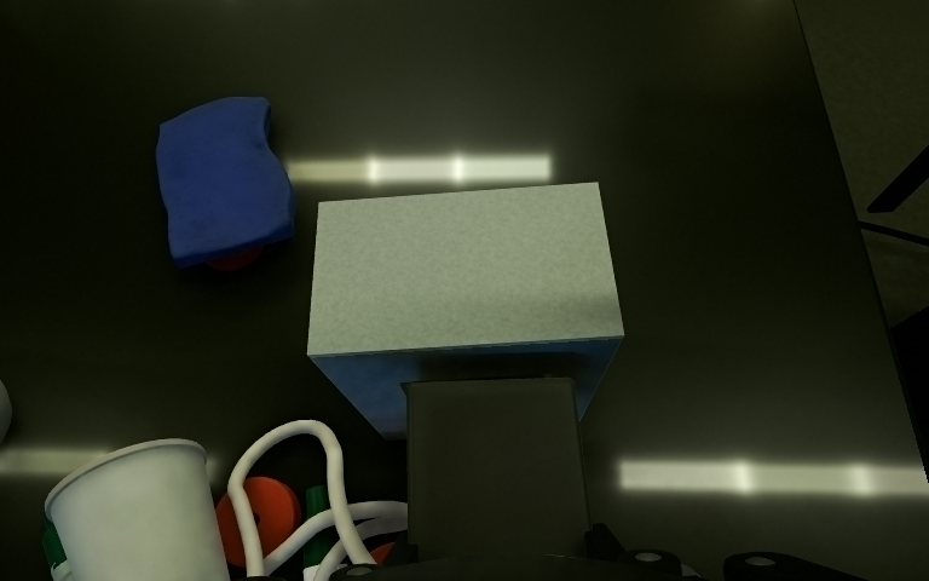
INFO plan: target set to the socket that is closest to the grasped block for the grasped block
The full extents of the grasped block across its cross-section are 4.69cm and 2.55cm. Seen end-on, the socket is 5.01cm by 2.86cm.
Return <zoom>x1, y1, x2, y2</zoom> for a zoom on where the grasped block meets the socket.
<zoom>290, 141, 730, 581</zoom>
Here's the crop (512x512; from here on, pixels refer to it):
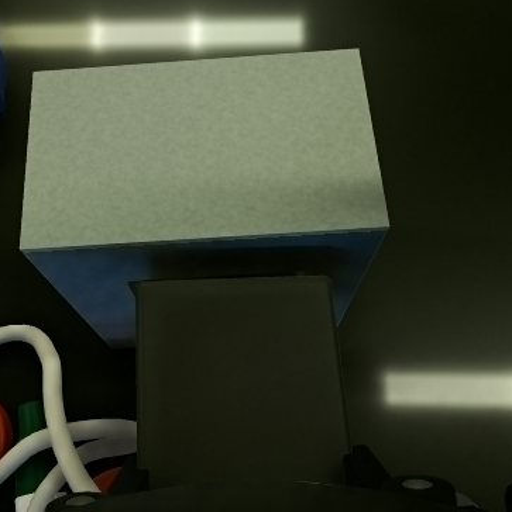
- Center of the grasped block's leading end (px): (229, 289)
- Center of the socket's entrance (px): (217, 290)
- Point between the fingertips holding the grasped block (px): (249, 495)
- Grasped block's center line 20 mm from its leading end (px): (234, 370)
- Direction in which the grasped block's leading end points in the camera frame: [-0.05, -0.91, 0.40]
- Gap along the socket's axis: 8 mm
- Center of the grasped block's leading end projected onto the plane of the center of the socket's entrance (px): (227, 260)
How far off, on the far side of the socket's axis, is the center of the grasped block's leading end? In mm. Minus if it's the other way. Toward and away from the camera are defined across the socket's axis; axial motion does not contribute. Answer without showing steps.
-28
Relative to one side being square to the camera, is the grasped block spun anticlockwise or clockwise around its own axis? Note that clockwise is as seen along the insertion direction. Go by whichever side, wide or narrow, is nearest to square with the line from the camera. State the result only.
Clockwise
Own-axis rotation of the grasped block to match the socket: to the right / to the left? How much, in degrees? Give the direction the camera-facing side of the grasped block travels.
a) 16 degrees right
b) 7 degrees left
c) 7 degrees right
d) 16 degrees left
b
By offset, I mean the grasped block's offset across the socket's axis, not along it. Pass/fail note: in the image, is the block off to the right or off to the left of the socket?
Off to the right
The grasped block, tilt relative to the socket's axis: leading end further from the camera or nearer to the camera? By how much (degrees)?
2 degrees nearer
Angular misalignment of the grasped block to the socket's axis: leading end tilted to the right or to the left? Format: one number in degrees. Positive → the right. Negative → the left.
0
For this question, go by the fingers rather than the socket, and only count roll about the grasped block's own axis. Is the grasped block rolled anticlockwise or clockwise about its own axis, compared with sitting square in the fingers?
Clockwise
